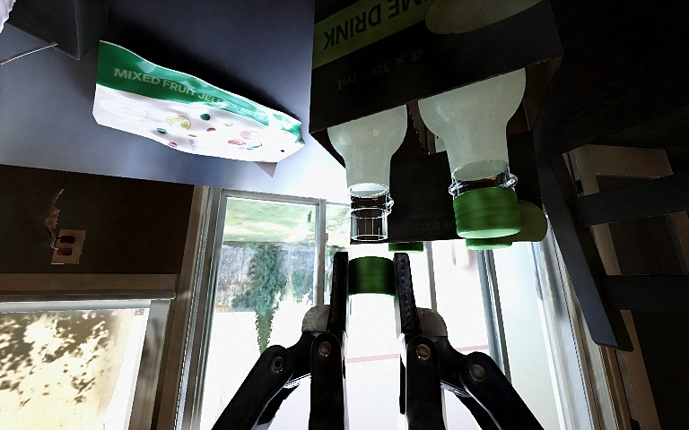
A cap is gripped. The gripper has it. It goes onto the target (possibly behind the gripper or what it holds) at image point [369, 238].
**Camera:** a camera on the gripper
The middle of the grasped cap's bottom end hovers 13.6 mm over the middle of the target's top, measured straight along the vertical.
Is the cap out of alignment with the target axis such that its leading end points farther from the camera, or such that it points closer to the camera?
Farther
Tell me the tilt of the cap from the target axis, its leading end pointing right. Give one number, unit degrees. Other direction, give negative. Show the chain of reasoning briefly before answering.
Leading end at (371,263)
10 mm back along its center line: (371,282)
If it were straight, that would be at (371,282)
The difference has a component of 0.1 px left
At about 1.93 px/mm, that's 0.1 / 1.93 = 0.1 mm
Its tail end leans asin(0.1 / 10) = 1° that way, so its leading end points right
Answer: 1
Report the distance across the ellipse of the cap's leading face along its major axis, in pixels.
48 px
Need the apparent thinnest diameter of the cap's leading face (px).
14 px
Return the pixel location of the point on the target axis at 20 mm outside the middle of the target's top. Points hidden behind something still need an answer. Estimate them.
(370,275)
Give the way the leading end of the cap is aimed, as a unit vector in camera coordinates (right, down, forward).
[0.03, -0.88, 0.47]
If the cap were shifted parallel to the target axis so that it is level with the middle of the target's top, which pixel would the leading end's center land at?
(370,238)
